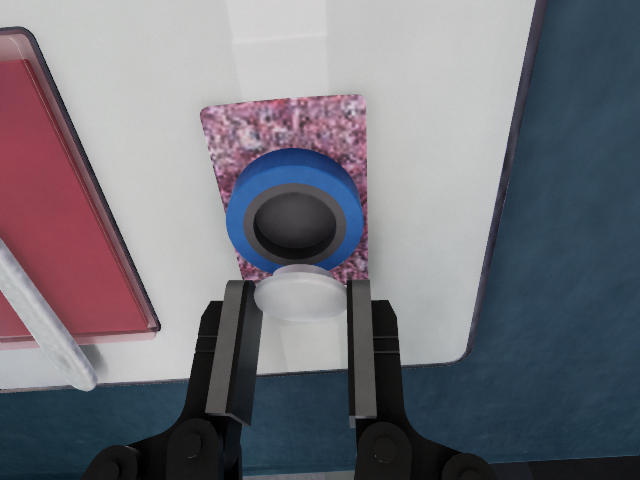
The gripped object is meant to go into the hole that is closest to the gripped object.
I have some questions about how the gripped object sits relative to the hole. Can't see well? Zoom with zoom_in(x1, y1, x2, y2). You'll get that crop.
zoom_in(200, 160, 400, 360)
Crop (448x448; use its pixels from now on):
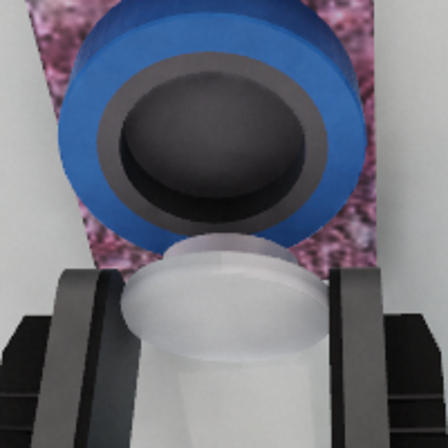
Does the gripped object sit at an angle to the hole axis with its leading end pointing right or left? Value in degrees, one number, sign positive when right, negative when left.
1
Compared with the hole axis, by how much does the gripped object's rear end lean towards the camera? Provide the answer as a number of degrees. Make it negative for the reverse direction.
-20
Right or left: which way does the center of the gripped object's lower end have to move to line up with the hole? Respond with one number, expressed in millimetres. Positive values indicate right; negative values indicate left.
-3
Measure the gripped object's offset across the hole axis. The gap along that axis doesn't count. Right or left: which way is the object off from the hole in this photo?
It's off to the right.
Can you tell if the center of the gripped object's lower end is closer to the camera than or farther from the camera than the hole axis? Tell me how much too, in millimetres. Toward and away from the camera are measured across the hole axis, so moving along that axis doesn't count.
0 mm
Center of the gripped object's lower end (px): (230, 266)
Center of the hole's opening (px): (212, 152)
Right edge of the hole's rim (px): (305, 155)
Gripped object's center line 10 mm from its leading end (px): (226, 333)
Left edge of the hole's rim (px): (119, 148)
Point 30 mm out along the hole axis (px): (206, 280)
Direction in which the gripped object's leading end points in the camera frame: [0.02, -0.84, 0.54]
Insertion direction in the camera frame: [-0.02, -0.61, 0.79]
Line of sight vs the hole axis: 36°
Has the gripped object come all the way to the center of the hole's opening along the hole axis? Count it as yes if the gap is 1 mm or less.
No
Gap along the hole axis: 27 mm
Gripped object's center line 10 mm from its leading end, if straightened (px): (229, 318)
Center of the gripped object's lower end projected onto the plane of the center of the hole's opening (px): (232, 151)
